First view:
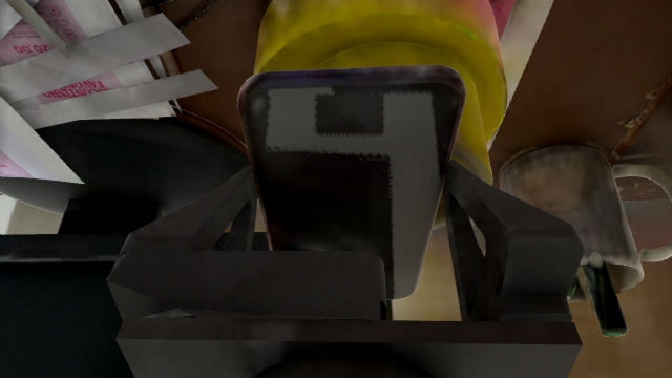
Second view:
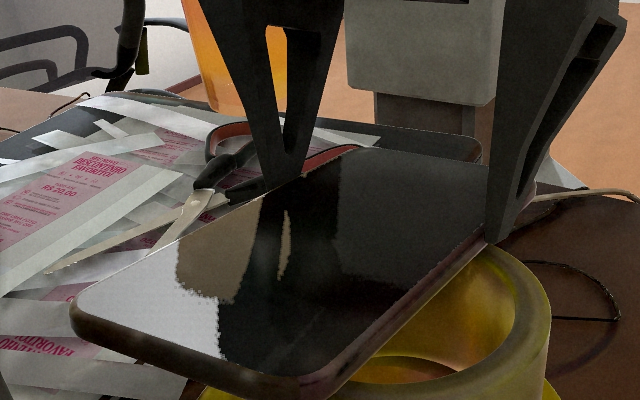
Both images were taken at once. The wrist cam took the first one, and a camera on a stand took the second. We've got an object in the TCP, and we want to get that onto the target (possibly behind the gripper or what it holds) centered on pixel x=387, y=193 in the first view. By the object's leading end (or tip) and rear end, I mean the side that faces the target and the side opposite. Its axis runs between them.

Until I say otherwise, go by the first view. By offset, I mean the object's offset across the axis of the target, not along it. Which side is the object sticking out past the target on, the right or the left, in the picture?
left
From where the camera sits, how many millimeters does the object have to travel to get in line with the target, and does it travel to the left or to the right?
17 mm, to the right
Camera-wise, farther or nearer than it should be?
Nearer
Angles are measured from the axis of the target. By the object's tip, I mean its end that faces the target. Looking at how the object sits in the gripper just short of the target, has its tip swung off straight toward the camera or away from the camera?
Its tip has swung 7° away from the camera.
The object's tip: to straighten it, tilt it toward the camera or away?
Toward, by 7°.
